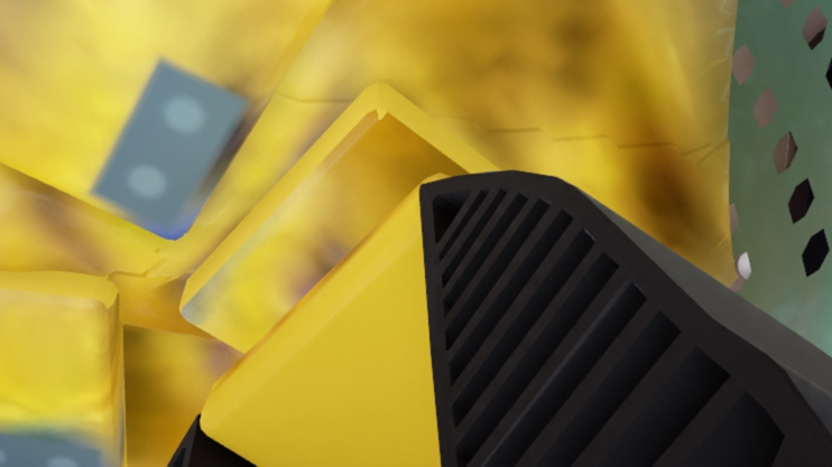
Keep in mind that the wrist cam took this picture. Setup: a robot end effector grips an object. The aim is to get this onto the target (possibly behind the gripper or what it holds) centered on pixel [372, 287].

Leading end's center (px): (434, 368)
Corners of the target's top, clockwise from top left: (375, 99), (584, 256), (370, 431), (170, 317)
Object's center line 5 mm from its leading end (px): (428, 403)
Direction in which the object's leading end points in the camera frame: [0.13, -0.58, 0.81]
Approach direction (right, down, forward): [0.00, -0.59, 0.81]
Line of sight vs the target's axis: 40°
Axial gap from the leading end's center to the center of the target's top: 0.0172 m
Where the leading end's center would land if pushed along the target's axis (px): (431, 265)

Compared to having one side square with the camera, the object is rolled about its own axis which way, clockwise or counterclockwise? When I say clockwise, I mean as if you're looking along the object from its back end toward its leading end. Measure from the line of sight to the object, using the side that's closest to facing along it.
Clockwise

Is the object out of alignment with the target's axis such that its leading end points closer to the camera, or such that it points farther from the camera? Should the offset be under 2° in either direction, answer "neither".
neither

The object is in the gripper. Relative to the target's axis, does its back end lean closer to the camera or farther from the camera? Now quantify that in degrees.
0°

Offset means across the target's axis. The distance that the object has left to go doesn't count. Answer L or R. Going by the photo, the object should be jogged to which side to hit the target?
L

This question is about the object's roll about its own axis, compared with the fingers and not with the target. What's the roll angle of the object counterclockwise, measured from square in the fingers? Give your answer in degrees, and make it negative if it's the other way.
-1

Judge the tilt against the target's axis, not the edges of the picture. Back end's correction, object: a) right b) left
a

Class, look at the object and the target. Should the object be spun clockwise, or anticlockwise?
clockwise

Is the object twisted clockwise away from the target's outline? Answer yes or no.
No

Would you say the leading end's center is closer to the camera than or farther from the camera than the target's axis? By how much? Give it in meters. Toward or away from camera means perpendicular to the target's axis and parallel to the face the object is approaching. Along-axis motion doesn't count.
0.0035 m closer

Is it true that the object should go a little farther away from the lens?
Yes
